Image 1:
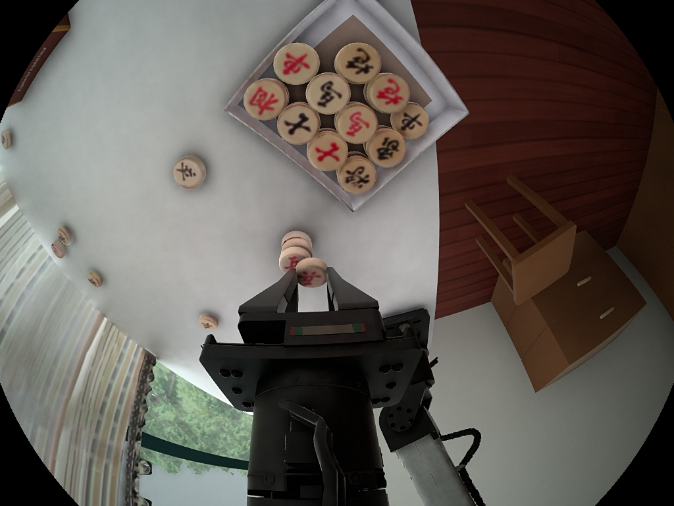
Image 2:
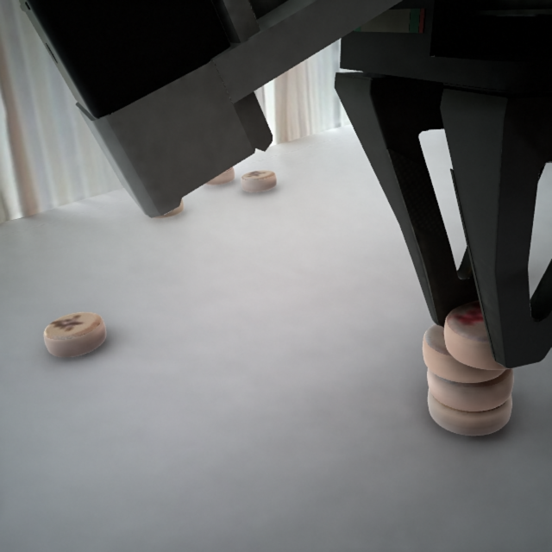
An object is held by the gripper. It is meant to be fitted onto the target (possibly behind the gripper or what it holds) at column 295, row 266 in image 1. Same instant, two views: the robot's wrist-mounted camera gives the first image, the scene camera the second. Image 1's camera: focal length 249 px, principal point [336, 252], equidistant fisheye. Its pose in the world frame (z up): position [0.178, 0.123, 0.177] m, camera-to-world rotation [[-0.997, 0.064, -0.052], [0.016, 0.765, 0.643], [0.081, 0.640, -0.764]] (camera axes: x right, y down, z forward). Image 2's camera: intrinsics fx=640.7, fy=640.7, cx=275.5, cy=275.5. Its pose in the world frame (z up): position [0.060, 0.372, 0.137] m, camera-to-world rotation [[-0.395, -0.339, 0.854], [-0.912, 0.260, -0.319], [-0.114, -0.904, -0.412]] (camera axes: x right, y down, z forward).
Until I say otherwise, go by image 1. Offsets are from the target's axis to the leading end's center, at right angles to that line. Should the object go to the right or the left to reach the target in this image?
The left
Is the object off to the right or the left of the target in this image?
The right
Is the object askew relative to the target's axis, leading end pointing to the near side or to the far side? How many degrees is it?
near side, 1.1 deg
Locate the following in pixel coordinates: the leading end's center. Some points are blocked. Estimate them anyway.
[311, 268]
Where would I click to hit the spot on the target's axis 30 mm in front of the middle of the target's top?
[293, 294]
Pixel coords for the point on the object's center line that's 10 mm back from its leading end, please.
[311, 277]
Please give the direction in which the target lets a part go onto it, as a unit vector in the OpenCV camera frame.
[-0.08, -0.64, 0.76]
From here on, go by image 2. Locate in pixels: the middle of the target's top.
[465, 335]
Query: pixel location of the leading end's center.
[491, 347]
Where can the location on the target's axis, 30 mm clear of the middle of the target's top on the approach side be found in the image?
[466, 247]
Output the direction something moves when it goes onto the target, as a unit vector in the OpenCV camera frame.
[0.11, 0.90, 0.41]
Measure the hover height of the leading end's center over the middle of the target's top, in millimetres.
2.6 mm
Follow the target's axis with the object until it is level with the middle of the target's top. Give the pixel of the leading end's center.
[491, 355]
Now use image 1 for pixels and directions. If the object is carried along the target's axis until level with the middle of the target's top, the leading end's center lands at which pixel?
[311, 266]
